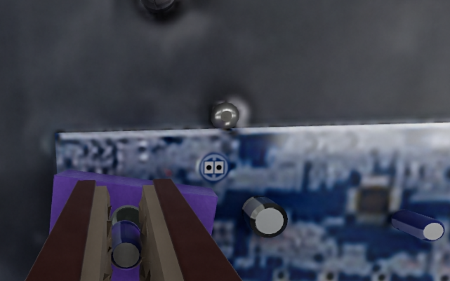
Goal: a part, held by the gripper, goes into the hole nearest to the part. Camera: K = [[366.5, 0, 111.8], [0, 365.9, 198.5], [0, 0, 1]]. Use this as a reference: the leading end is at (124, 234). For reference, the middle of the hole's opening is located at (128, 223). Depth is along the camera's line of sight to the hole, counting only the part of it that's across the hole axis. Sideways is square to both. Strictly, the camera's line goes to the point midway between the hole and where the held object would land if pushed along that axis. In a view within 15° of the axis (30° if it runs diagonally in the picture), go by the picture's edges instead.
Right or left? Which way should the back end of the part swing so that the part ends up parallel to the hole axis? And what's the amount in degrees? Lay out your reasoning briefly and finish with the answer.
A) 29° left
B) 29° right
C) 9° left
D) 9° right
Leading end at (124, 234)
10 mm back along its center line: (126, 253)
If it were straight, that would be at (118, 249)
The difference has a component of 8.6 px right
At about 5.66 px/mm, that's 8.6 / 5.66 = 1.5 mm
Its back end leans asin(1.5 / 10) = 9° that way, so its leading end points left
Final answer: C
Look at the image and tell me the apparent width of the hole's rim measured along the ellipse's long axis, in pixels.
33
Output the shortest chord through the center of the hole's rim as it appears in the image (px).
31
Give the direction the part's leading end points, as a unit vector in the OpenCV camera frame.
[0.01, -0.25, 0.97]
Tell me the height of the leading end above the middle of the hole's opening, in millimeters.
8.7
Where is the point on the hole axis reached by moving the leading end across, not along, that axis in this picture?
(124, 233)
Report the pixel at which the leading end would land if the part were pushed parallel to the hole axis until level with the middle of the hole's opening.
(129, 223)
